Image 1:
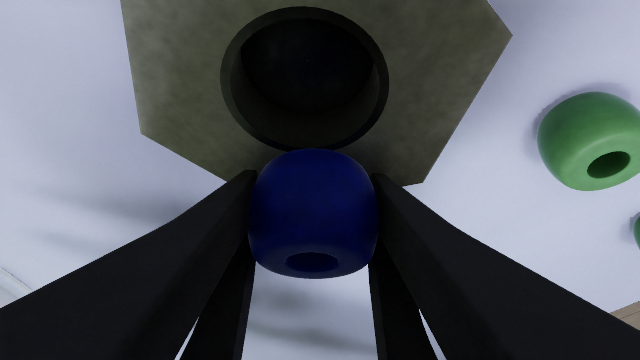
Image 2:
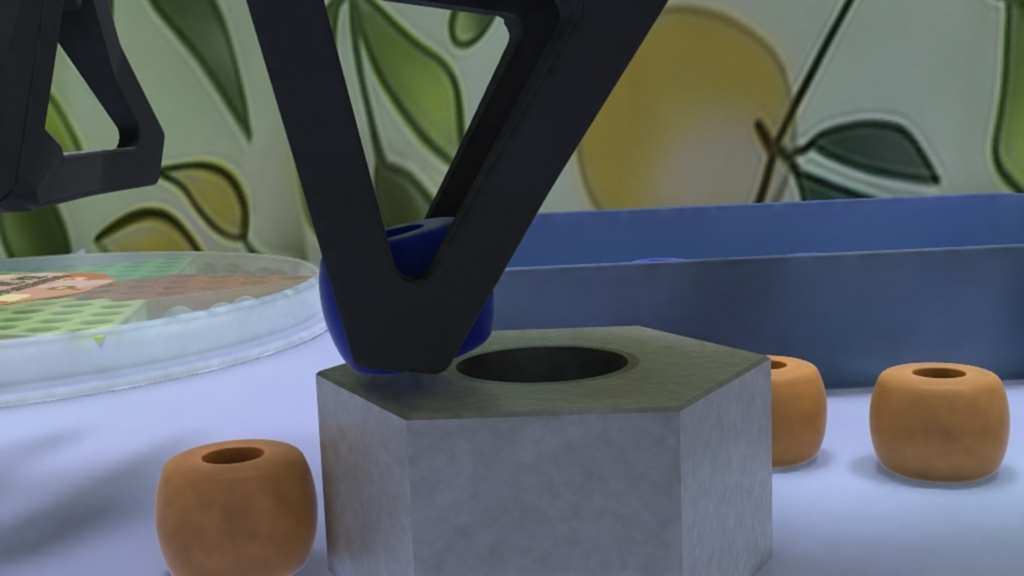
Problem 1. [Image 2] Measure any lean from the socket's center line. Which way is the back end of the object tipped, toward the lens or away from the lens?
Toward the lens
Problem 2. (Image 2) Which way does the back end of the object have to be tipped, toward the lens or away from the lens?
Away from the lens
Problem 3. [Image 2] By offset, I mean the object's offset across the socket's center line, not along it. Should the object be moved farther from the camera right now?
Yes
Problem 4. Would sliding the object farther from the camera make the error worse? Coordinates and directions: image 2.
No
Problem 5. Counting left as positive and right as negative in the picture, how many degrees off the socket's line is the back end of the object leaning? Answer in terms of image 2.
11°
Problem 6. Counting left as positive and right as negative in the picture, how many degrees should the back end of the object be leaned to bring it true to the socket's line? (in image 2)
-11°
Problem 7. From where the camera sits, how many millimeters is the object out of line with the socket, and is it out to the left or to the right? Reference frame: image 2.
20 mm, to the left
